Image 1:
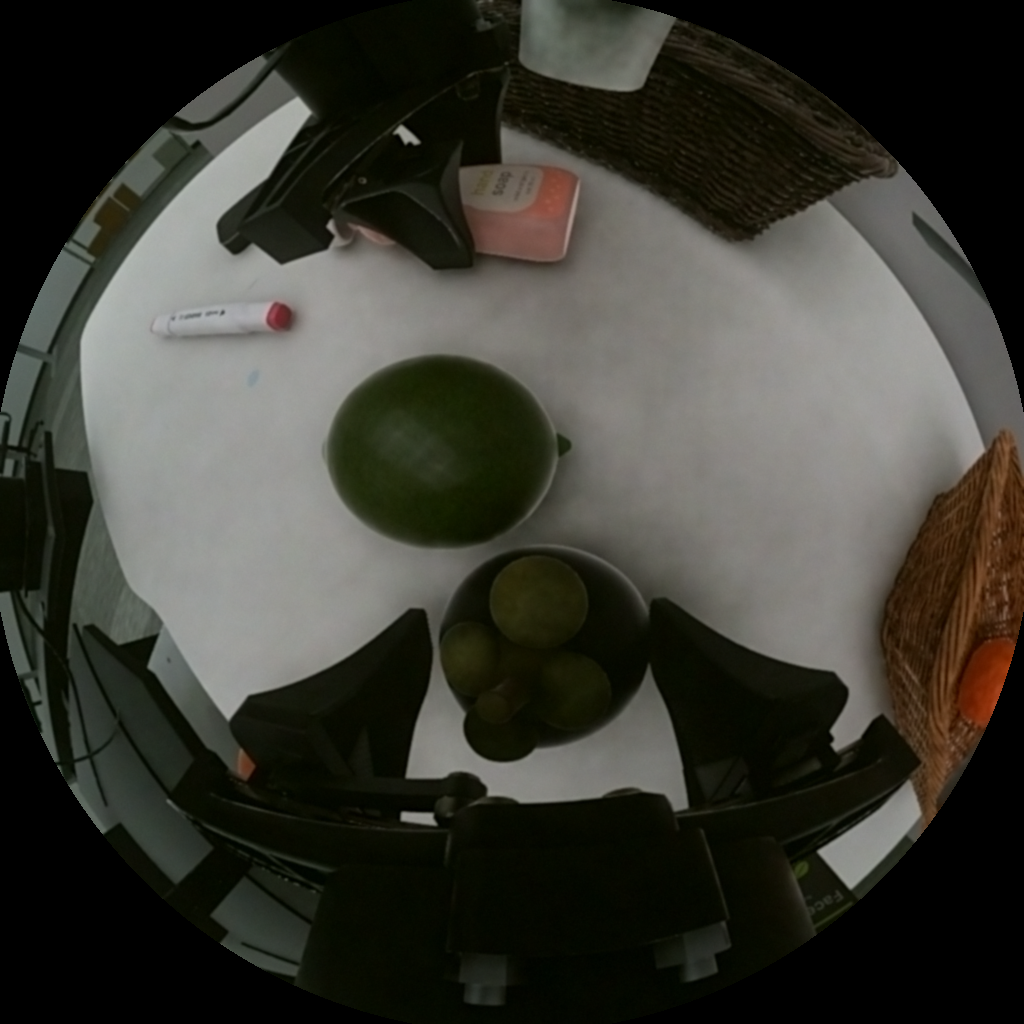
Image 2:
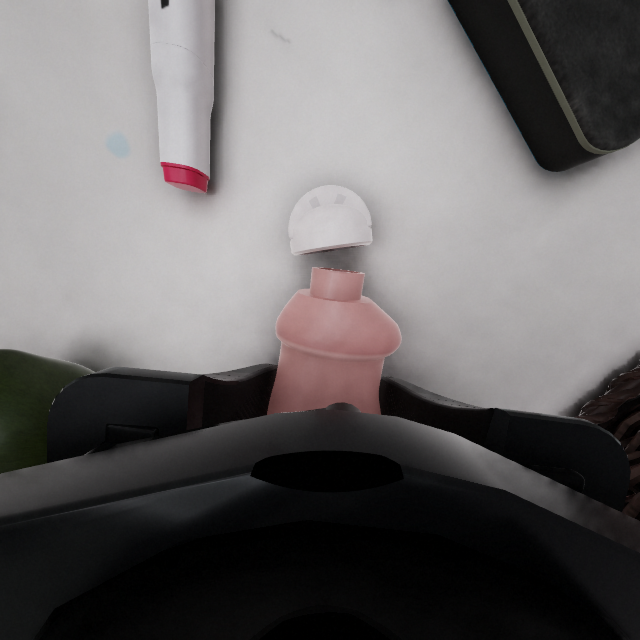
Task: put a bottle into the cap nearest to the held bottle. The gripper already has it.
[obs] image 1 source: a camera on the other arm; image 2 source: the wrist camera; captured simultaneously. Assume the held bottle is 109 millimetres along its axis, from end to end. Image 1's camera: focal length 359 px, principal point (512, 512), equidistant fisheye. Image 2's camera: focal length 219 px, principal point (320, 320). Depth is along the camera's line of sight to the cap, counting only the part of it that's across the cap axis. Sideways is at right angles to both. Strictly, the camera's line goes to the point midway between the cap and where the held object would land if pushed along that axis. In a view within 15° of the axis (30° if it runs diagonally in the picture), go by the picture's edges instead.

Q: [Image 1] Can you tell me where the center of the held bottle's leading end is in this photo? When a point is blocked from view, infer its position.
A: (355, 212)

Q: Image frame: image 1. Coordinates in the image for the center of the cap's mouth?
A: (344, 219)

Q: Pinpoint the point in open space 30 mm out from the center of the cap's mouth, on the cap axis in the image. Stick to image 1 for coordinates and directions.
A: (397, 206)

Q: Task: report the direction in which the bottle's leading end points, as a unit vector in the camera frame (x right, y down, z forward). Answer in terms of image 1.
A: [-0.97, -0.22, 0.05]

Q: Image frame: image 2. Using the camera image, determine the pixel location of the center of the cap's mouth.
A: (331, 250)

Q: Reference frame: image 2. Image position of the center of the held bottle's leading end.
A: (338, 270)

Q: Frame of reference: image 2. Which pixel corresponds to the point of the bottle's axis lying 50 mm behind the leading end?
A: (322, 391)

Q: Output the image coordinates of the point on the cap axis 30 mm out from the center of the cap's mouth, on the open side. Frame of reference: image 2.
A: (341, 329)

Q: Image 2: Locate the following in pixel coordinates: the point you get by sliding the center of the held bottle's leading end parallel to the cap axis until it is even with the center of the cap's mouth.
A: (336, 249)

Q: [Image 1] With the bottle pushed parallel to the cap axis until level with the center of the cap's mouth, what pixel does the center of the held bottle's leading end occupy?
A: (343, 216)

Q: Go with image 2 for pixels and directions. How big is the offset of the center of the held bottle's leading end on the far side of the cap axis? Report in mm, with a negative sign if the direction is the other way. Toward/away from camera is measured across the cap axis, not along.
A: -1.6

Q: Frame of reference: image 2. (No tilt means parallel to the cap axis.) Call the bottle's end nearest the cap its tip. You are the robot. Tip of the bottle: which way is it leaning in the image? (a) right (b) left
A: a

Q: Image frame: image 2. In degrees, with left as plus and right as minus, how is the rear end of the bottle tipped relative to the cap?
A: +14°

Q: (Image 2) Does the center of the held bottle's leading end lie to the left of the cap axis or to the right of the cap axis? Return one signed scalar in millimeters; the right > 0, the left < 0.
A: +1.6

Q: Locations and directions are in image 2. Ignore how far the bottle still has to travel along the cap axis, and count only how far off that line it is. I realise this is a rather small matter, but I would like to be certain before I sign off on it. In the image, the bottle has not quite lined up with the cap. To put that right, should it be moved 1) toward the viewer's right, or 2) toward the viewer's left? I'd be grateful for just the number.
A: 2
